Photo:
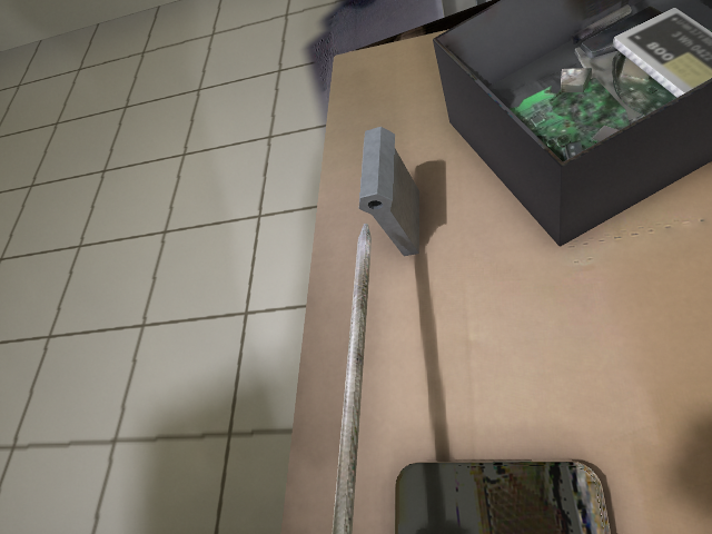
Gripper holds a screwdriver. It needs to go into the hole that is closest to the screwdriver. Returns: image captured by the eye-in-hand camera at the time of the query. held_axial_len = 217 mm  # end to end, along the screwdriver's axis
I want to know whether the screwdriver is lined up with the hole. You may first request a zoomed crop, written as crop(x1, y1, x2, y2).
crop(310, 160, 430, 280)
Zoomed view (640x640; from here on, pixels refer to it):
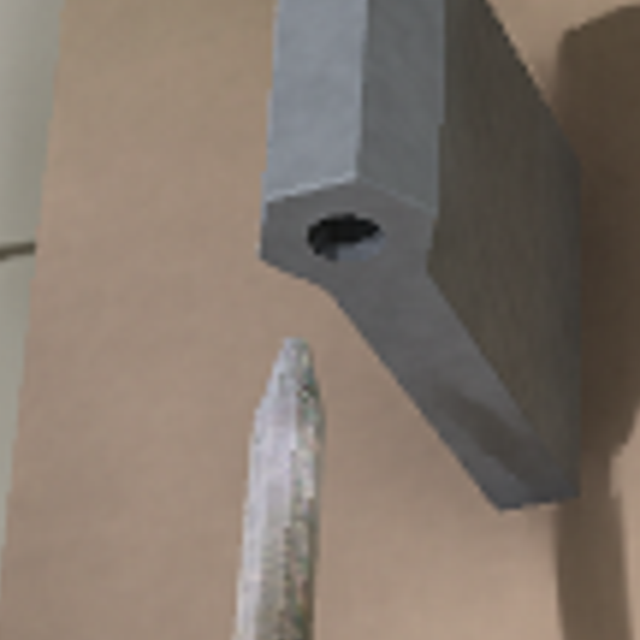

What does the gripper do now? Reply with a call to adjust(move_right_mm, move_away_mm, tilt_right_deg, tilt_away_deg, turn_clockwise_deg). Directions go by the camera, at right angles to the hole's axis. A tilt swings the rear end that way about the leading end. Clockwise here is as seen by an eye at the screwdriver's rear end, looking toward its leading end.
adjust(3.4, -4.1, 0, 9, 0)

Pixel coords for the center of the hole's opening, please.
(346, 239)

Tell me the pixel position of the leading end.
(295, 344)

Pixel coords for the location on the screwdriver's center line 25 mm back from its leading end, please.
(277, 592)

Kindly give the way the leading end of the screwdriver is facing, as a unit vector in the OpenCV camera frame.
[0.06, -0.77, 0.64]

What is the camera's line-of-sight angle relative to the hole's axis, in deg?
53°

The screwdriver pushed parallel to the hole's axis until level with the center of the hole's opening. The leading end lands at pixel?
(300, 268)

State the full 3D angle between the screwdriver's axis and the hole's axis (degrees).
9°
